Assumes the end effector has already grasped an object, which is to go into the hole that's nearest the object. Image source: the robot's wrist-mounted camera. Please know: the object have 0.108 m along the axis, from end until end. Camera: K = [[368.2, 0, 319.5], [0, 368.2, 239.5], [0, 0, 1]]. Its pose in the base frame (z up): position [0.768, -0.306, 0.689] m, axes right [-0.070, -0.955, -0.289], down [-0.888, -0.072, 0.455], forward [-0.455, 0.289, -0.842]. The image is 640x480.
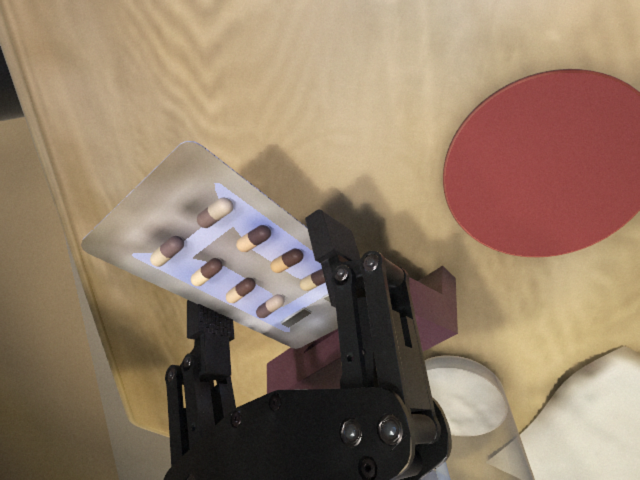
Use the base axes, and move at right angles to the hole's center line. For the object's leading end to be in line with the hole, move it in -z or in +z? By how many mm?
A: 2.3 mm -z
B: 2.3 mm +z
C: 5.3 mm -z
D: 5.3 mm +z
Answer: C
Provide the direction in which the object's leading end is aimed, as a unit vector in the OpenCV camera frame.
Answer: [0.63, 0.49, 0.60]
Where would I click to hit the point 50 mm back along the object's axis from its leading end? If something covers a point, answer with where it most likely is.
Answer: (268, 280)
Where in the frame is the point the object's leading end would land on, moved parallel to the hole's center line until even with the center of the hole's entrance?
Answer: (356, 329)
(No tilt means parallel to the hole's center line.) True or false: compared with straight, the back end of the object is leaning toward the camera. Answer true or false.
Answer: true
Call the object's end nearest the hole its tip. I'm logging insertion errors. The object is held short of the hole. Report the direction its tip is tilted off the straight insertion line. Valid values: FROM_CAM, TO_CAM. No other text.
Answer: FROM_CAM
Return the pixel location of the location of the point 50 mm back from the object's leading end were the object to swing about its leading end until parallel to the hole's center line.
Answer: (254, 292)
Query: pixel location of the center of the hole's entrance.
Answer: (340, 326)
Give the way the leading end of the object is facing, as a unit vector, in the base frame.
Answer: [-0.75, -0.46, -0.47]
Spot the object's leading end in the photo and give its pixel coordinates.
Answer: (344, 325)
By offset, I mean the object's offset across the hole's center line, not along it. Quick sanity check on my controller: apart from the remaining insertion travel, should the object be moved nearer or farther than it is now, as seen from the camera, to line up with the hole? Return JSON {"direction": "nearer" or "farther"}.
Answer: {"direction": "farther"}
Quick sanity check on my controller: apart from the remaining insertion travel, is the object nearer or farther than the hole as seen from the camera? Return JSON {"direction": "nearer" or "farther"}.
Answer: {"direction": "nearer"}
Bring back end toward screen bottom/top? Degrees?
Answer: Toward screen bottom, 7.1°
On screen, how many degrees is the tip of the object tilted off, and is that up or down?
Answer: 7.1°, down
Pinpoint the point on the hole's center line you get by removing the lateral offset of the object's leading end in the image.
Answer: (329, 322)
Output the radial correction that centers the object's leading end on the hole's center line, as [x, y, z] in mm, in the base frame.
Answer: [-4.3, 9.2, -5.3]
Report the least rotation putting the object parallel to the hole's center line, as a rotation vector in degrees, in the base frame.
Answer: [-3, -4, 9]
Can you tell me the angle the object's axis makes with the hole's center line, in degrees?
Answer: 9.9 deg
